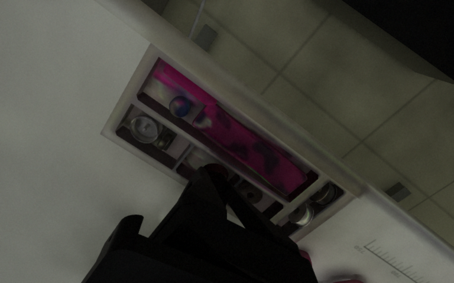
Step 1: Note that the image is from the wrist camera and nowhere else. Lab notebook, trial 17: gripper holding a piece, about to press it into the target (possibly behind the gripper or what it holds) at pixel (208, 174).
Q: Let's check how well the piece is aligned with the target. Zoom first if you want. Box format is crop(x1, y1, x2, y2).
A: crop(150, 90, 300, 240)
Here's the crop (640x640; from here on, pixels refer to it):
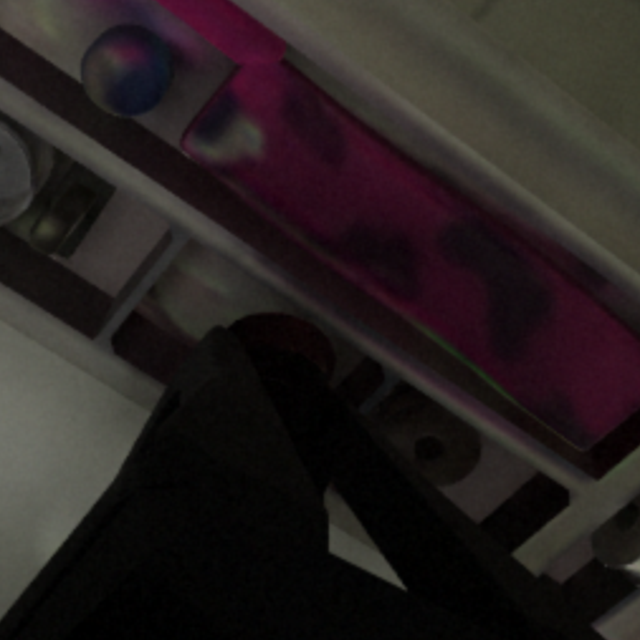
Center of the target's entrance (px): (247, 359)
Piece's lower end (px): (276, 355)
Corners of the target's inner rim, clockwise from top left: (190, 236), (394, 372), (298, 469), (102, 346)
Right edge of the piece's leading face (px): (334, 366)
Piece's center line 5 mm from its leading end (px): (273, 376)
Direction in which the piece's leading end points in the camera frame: [0.09, -0.61, 0.79]
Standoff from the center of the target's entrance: 5.3 mm
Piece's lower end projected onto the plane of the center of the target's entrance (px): (280, 338)
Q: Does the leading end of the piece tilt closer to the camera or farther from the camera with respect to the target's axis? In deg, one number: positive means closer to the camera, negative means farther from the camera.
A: 11
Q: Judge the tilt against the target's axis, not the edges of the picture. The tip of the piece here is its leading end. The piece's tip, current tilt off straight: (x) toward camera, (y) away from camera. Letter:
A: x
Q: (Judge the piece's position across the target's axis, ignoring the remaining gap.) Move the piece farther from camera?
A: Yes
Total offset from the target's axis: 7.7 mm
